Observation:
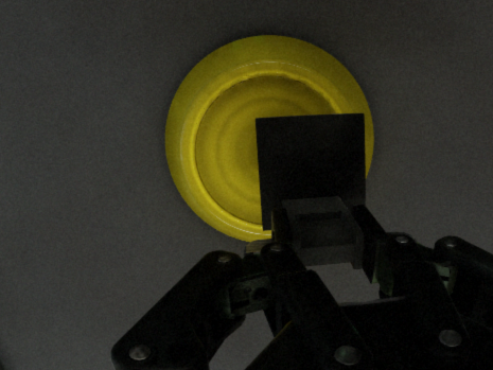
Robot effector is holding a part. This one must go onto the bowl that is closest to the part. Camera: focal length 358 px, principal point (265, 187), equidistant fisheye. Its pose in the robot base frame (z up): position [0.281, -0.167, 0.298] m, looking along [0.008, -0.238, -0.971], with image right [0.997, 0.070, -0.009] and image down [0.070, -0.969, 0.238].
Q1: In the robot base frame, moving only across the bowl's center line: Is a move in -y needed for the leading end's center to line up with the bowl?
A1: no
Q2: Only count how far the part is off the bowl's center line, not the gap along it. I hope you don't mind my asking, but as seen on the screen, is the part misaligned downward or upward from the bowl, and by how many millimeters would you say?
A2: Downward, 4.0 mm
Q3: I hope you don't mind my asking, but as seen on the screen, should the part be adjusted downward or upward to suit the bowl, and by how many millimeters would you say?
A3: Upward, 4.0 mm
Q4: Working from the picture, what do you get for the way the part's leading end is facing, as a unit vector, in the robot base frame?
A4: [-0.05, 0.07, -1.00]
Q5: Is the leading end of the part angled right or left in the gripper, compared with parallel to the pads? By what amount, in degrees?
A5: right, 1 degree
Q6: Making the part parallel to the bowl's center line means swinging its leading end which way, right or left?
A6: right
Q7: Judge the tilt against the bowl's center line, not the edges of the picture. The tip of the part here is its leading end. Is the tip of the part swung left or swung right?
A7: It's swung left.
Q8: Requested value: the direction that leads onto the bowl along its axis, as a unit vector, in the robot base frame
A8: [0.00, 0.00, -1.00]
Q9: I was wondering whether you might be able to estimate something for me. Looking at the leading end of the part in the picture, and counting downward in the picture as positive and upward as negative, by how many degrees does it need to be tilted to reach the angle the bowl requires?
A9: +4°
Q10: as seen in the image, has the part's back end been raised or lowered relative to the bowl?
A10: it's been lowered.
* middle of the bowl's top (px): (270, 152)
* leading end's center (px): (311, 170)
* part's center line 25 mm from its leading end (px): (320, 184)
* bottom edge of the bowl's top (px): (270, 238)
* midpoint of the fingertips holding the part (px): (318, 223)
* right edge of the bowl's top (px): (360, 153)
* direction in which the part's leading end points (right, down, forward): [-0.03, -0.31, 0.95]
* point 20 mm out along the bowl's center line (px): (270, 157)
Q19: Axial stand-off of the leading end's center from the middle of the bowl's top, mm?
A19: Hard to tell when looking along the axis: probably 25 to 49 mm. A side view would help.
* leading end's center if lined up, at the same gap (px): (270, 163)
